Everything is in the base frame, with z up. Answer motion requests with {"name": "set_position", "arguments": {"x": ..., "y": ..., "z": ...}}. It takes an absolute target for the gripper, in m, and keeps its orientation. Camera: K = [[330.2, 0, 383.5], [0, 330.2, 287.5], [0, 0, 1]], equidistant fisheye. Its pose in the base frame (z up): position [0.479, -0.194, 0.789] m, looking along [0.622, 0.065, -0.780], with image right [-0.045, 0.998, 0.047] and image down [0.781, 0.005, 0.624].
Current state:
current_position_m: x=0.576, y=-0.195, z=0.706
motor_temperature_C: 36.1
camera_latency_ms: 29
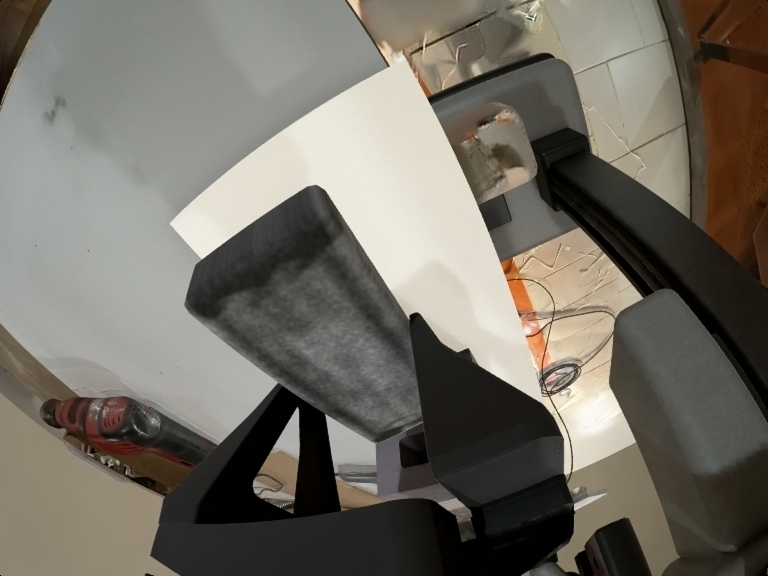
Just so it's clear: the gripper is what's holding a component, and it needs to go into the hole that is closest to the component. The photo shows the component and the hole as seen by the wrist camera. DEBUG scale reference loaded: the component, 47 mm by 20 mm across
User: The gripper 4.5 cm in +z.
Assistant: {"name": "set_position", "arguments": {"x": 0.576, "y": -0.195, "z": 0.751}}

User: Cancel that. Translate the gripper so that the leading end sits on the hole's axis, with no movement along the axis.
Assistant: {"name": "set_position", "arguments": {"x": 0.577, "y": -0.197, "z": 0.710}}
